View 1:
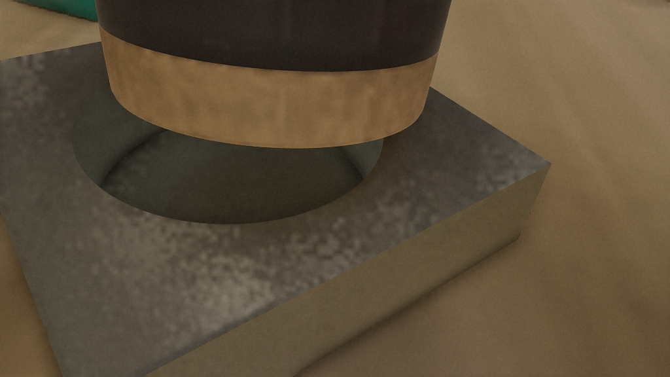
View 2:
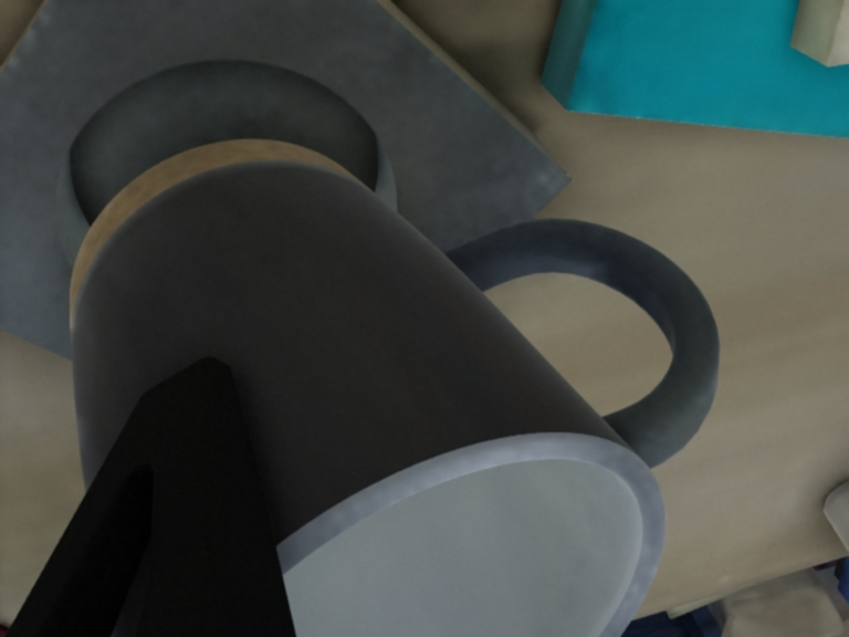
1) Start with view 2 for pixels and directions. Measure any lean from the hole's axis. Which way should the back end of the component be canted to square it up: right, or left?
It should be canted left.
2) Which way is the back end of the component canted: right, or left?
It's canted right.
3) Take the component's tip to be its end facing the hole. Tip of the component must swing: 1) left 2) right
2
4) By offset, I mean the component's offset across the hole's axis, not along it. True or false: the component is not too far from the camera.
False
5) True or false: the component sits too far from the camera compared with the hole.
True
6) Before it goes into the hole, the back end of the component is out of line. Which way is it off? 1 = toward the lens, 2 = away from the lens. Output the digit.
1
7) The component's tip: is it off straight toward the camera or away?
Away, by 2°.
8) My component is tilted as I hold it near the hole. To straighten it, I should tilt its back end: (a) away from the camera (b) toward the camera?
a
